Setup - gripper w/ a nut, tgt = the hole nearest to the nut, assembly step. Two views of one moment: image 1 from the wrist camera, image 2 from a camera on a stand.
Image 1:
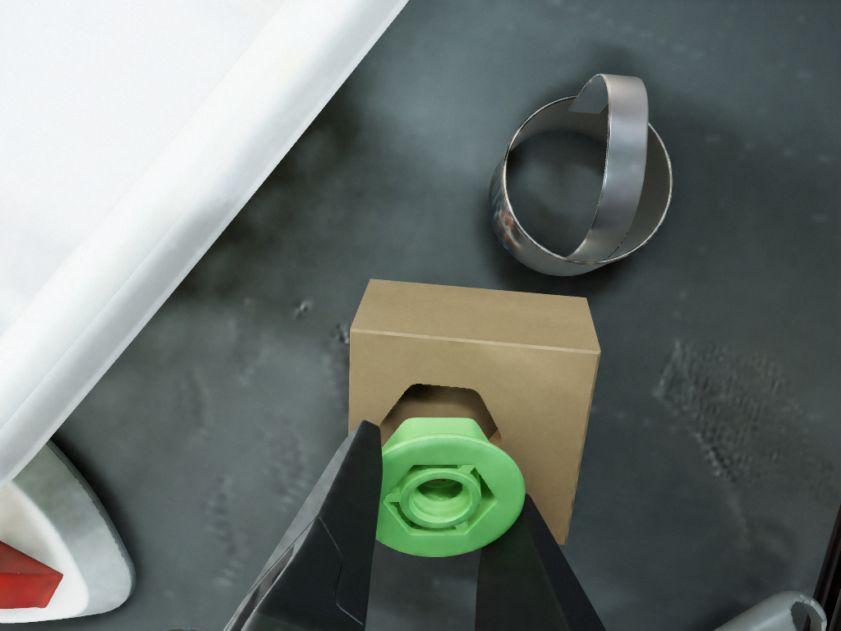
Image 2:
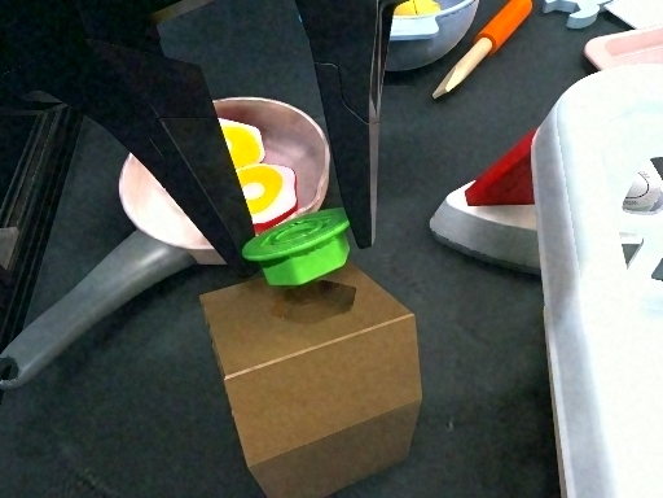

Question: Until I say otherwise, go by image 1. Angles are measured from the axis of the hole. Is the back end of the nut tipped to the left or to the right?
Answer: right
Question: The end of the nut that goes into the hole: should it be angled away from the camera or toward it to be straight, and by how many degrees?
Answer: Away from the camera, 8°
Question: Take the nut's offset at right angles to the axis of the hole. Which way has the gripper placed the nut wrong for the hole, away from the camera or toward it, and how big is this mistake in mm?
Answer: Toward the camera, 1.7 mm.
